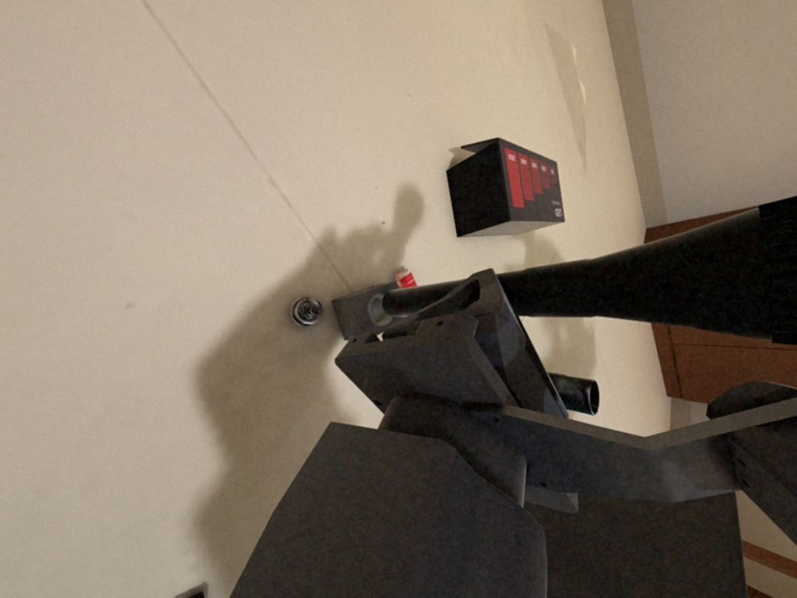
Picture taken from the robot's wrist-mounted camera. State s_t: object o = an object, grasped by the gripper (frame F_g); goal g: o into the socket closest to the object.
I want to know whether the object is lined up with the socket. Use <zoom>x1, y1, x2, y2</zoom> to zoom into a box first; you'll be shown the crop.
<zoom>330, 230, 460, 360</zoom>
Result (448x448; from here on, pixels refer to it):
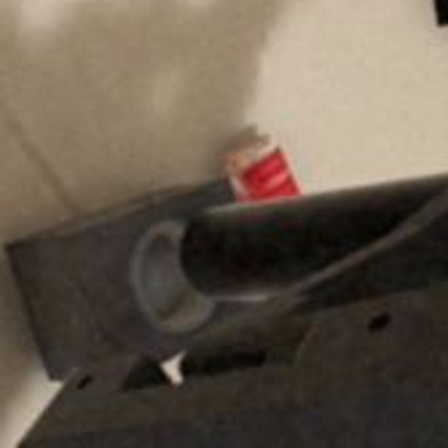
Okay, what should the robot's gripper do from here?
Swing the object's back end 4° away from the viewer, pivoting on its leading end. Move the object 5.9 mm toward the bottom of the picture and 12.5 mm toward the viewer. Then slide it straight in.
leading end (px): x=217, y=253
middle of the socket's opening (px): x=177, y=276
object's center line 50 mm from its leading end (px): x=327, y=244
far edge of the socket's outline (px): x=217, y=273
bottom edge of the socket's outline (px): x=181, y=326
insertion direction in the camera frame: [-0.63, 0.06, 0.77]
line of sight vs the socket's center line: 35°
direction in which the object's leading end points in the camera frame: [-0.58, 0.06, 0.81]
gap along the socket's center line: 3.8 mm
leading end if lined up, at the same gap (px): x=185, y=275
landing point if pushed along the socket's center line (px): x=209, y=254
